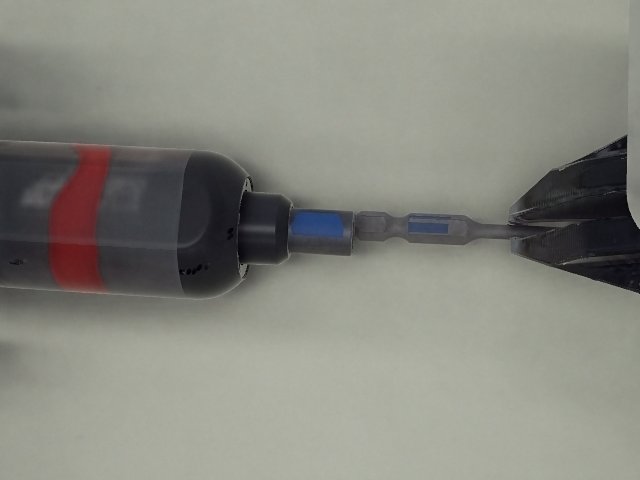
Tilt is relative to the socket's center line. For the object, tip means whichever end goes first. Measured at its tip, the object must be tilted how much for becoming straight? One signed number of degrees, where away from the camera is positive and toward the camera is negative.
-4°
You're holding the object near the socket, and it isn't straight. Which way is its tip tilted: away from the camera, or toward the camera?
away
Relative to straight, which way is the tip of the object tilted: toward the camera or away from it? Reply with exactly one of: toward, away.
away
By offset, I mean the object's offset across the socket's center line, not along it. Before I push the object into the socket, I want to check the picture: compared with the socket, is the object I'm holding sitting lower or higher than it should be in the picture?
higher
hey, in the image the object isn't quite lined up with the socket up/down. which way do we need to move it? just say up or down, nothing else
down
